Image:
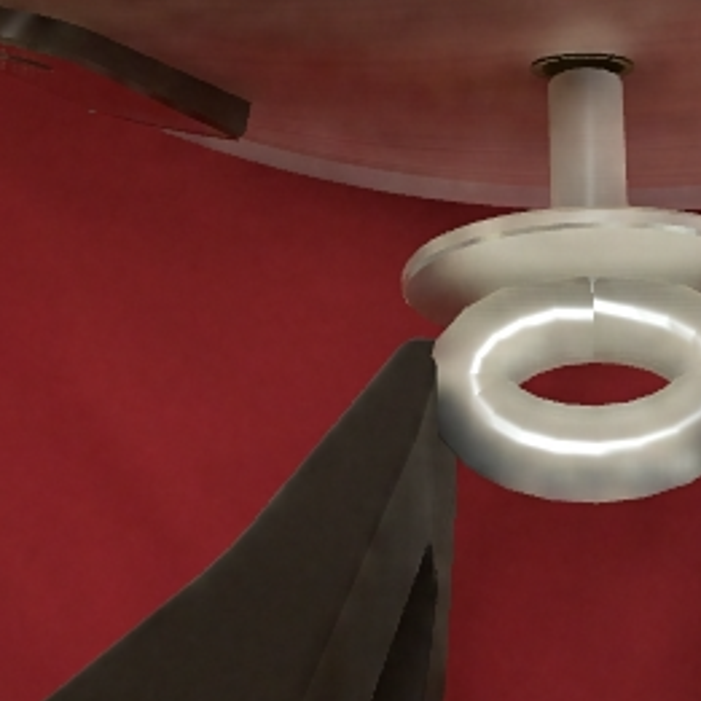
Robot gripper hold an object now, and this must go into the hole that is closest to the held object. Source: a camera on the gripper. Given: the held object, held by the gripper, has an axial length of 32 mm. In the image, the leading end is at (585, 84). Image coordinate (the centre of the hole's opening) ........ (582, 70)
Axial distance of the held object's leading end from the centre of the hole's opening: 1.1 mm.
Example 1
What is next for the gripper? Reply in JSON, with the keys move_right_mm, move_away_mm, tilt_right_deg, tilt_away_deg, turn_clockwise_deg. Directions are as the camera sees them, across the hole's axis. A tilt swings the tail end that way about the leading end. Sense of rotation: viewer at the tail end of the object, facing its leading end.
{"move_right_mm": -0.2, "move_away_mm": 0.1, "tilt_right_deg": -1, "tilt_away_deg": 13, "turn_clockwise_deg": 0}

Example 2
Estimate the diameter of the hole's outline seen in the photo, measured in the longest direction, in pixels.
83 px

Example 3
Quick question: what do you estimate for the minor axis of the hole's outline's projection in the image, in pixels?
20 px

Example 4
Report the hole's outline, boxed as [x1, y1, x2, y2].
[541, 60, 623, 80]

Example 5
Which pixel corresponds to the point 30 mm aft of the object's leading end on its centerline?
(597, 477)

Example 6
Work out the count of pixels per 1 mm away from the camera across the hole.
3.1

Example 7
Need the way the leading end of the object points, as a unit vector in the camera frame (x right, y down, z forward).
[-0.04, -0.92, 0.38]

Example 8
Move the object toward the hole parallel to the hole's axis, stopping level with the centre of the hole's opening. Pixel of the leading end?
(585, 70)

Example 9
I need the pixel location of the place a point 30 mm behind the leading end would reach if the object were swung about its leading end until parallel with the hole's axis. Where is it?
(593, 486)

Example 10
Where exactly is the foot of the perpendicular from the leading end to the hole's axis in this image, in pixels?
(582, 84)
